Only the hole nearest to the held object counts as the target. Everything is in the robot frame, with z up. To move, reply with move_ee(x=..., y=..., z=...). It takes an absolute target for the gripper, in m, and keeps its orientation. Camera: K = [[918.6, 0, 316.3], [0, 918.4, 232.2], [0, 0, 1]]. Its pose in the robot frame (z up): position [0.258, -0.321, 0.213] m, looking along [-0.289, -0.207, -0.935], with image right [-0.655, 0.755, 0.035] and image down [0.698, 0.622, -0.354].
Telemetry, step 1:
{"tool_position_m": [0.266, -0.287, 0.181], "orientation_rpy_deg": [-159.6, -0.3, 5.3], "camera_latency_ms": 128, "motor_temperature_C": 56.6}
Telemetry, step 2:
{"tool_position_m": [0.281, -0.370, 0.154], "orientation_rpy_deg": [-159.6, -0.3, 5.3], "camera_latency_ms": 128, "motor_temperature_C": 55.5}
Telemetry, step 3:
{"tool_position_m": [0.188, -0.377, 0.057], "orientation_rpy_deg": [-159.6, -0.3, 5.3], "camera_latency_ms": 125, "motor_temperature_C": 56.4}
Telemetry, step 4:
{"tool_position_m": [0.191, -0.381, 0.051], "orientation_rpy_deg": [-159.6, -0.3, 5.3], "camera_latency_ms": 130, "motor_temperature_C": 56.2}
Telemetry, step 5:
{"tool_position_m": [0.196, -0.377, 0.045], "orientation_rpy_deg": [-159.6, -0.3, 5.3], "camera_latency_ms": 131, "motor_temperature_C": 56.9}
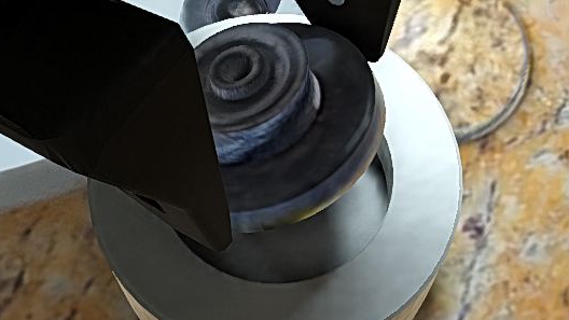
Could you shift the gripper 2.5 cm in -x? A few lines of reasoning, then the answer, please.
Now at [0.196, -0.377, 0.045]
Move by [-0.025, 0.000, 0.000]
x: 0.196 - 0.025 = 0.171
y: -0.377 + 0.000 = -0.377
z: 0.045 + 0.000 = 0.045
Answer: move_ee(x=0.171, y=-0.377, z=0.045)

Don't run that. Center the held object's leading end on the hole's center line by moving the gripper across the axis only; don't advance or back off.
move_ee(x=0.198, y=-0.373, z=0.045)
